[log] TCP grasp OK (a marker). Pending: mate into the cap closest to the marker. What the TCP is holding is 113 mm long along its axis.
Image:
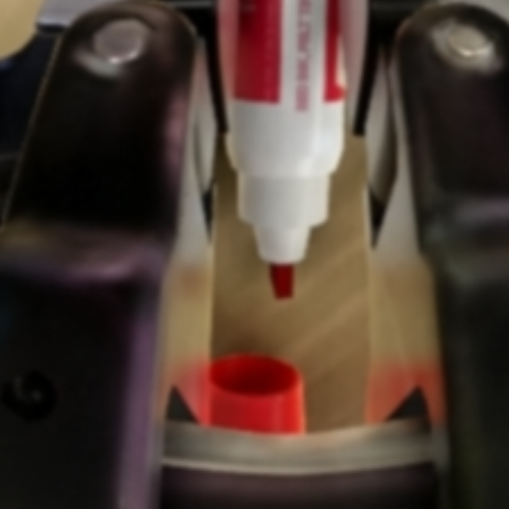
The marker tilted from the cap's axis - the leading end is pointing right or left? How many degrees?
0°
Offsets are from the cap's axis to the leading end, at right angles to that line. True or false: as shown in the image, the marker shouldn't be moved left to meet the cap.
False
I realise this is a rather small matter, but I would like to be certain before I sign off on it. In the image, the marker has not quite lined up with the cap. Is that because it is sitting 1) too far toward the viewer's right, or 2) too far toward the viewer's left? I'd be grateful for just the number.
1
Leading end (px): (282, 295)
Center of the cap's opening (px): (251, 375)
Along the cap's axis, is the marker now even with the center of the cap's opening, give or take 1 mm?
No
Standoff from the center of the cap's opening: 15.5 mm
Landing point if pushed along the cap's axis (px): (279, 381)
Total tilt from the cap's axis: 3°
